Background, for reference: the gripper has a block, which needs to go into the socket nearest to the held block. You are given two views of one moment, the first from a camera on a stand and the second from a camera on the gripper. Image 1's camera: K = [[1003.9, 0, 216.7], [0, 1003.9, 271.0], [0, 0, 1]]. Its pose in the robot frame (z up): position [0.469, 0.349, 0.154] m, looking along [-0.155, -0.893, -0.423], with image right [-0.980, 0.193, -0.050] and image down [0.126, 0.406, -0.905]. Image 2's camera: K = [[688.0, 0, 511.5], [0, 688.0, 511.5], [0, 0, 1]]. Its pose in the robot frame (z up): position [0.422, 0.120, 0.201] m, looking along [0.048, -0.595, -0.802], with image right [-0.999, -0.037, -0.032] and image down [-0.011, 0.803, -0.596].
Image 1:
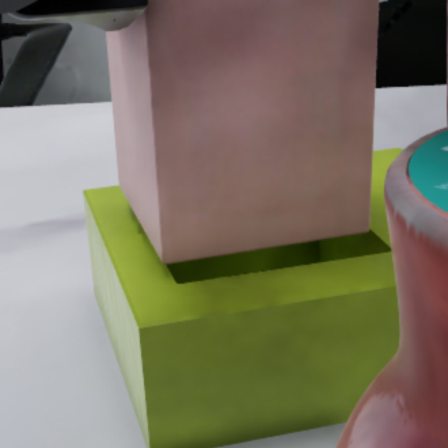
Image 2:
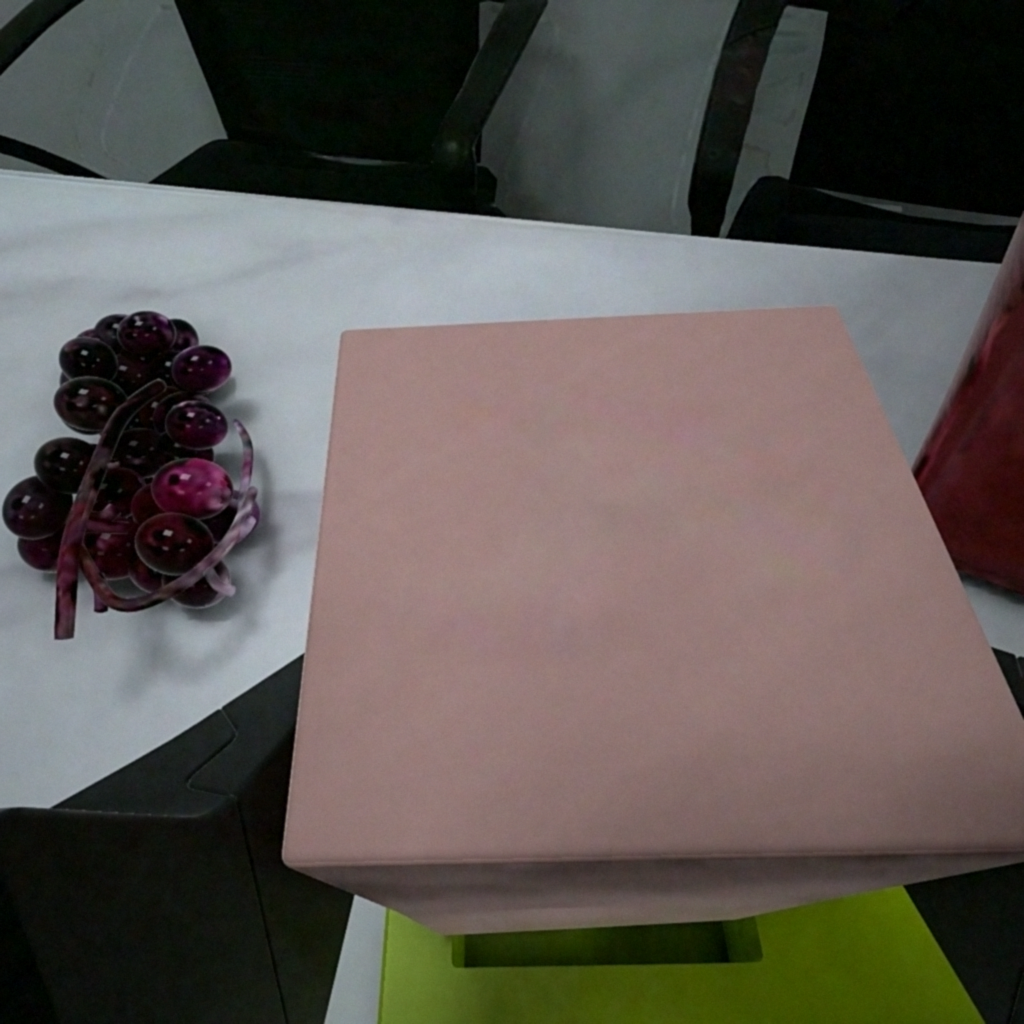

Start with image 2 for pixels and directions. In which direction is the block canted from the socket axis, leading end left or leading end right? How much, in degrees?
0 deg
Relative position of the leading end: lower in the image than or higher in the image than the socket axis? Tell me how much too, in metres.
0.0050 m higher
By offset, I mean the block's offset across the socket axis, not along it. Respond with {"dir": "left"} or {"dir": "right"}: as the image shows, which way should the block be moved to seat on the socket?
{"dir": "right"}
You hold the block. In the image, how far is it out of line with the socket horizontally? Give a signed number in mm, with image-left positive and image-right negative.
+4.2 mm
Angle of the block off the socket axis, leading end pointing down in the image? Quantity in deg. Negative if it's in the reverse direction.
-3
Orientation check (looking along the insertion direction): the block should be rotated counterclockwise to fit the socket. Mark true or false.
False
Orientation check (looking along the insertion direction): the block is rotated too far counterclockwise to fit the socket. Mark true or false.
True
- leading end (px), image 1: (237, 208)
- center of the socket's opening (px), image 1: (255, 227)
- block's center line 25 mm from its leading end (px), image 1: (235, 128)
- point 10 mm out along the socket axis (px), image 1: (254, 195)
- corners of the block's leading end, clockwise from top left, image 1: (118, 185), (297, 160), (370, 233), (161, 267)
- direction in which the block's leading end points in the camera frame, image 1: [0.03, 0.88, 0.47]
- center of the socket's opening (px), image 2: (592, 803)
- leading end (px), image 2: (572, 774)
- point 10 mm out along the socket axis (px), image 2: (594, 791)
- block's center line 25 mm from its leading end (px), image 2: (579, 743)
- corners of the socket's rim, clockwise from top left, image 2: (456, 679), (705, 671), (764, 961), (449, 970)
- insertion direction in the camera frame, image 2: [0.03, 0.60, 0.80]
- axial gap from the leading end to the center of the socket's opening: 0.0049 m
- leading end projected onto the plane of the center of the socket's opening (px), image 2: (572, 780)
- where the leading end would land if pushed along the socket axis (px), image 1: (237, 223)
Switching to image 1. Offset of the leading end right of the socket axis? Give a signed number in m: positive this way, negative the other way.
-0.0052
